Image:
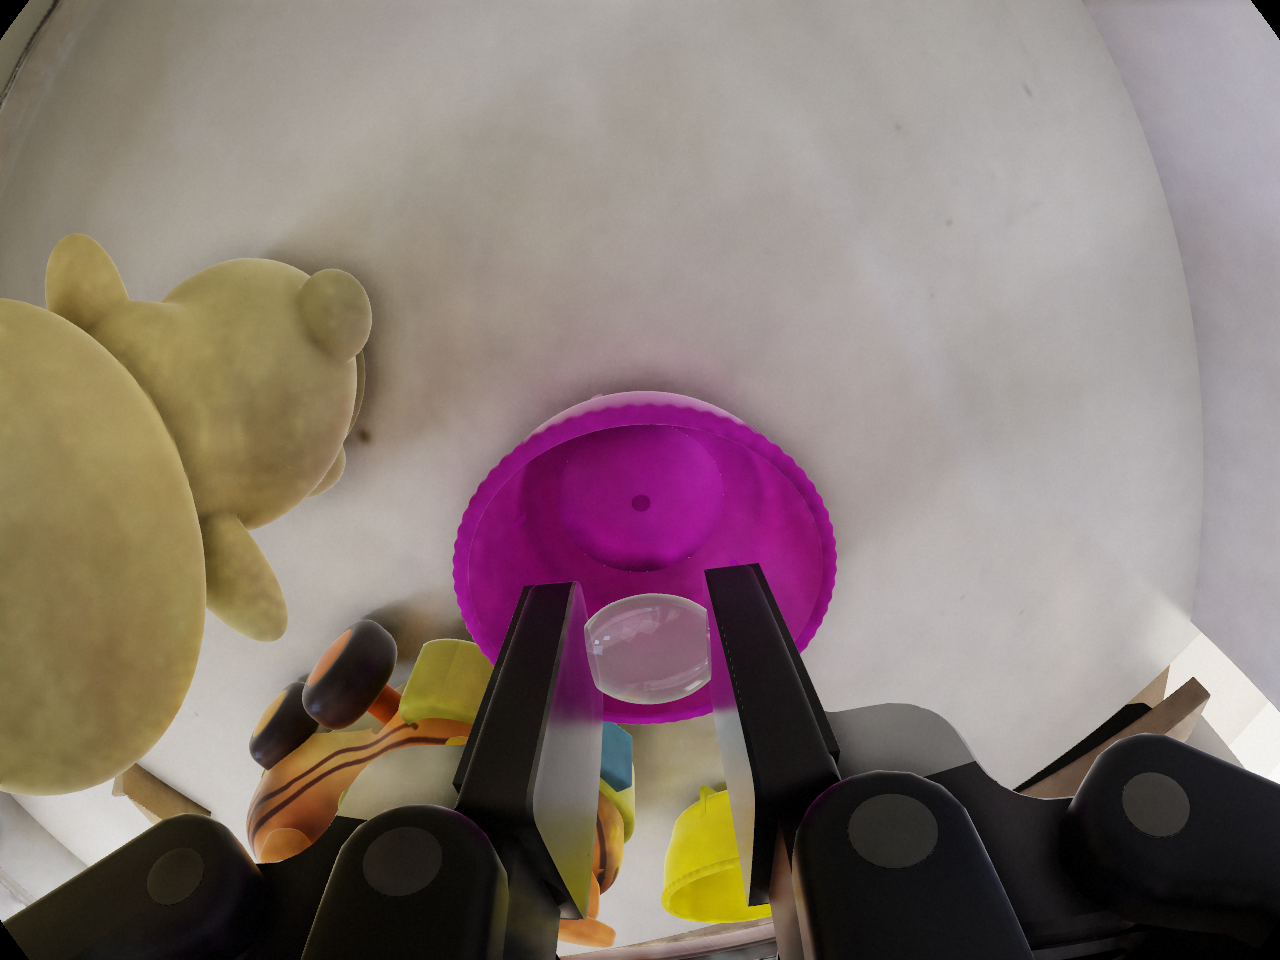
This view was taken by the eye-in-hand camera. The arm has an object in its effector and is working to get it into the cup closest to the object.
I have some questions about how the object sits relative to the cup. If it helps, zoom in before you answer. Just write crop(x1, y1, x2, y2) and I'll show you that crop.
crop(390, 320, 1030, 960)
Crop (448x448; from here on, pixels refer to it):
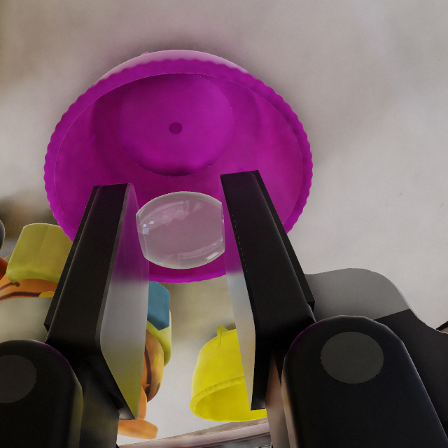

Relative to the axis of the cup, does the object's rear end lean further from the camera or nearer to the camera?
further

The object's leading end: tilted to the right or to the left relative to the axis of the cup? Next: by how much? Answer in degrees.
right, 1°

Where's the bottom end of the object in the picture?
[182, 222]

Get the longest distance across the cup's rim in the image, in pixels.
250 px

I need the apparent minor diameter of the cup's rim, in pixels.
203 px

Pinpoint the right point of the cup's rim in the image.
[303, 184]

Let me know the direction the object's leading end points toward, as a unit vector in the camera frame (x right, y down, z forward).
[-0.02, -0.48, 0.88]

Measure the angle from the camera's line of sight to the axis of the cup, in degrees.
37°

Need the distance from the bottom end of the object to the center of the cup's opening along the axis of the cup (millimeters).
8.2 mm

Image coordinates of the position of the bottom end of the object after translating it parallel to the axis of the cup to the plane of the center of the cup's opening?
[180, 197]
